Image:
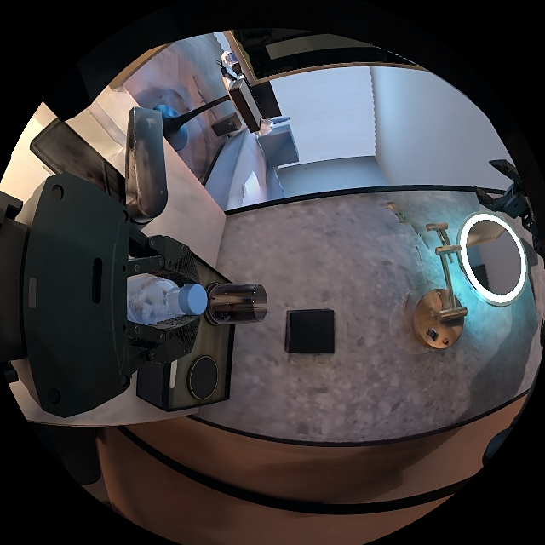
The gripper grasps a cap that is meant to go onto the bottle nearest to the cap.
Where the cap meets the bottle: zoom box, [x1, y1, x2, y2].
[150, 240, 250, 340]
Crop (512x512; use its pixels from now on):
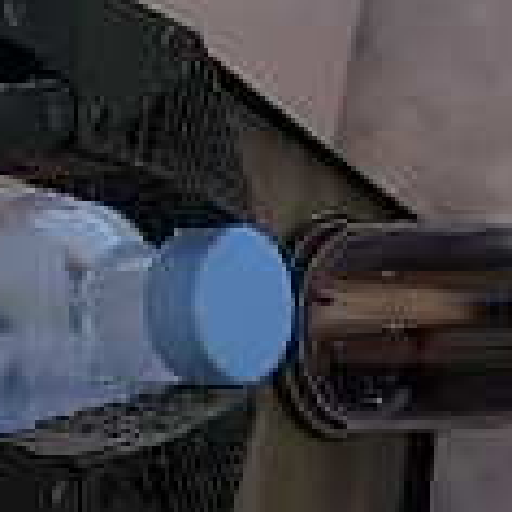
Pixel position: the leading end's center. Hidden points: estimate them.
[196, 306]
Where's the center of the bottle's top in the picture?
[173, 318]
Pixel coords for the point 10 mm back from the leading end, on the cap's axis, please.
[233, 305]
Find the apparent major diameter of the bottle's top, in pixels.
127 px
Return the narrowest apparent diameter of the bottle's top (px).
85 px
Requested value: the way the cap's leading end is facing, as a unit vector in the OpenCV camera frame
[-0.95, 0.08, 0.31]
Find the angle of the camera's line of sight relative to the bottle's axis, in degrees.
45 deg
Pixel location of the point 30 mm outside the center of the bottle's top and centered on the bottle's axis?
[286, 318]
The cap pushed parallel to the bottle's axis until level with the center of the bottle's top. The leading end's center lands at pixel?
[173, 306]
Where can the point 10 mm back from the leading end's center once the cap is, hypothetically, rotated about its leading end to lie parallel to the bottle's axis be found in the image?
[233, 305]
